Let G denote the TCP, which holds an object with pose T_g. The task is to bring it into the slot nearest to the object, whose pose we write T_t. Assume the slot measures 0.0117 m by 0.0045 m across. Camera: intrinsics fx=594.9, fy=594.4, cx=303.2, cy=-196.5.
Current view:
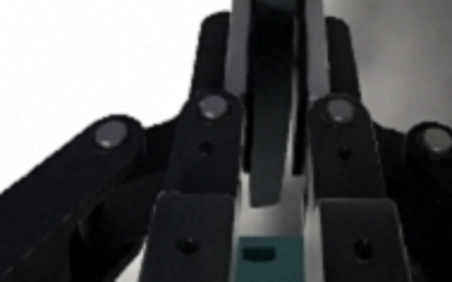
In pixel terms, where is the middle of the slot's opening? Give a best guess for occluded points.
[259, 254]
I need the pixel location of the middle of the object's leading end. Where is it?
[264, 203]
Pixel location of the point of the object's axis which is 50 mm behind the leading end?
[272, 90]
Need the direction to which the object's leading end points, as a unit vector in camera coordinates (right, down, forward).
[-0.07, 0.91, 0.40]
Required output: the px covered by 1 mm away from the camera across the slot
3.3
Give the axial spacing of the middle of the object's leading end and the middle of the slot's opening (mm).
29.6 mm
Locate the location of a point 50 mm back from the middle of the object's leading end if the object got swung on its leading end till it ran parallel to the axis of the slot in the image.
[270, 95]
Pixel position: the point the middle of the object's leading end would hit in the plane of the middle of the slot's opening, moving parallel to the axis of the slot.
[261, 257]
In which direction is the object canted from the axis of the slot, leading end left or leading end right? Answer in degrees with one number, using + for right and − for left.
0
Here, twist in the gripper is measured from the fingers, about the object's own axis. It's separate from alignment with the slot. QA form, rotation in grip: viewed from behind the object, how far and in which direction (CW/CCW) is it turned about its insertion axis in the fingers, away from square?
9° CCW
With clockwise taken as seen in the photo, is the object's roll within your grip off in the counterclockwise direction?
Yes
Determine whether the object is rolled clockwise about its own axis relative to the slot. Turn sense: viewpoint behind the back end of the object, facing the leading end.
No
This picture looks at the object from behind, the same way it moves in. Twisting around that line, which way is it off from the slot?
Counterclockwise.
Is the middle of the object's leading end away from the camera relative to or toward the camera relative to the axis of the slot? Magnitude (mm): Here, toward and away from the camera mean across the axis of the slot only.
Toward, 0.7 mm
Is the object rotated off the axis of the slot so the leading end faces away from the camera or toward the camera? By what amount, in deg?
Toward, 2 degrees
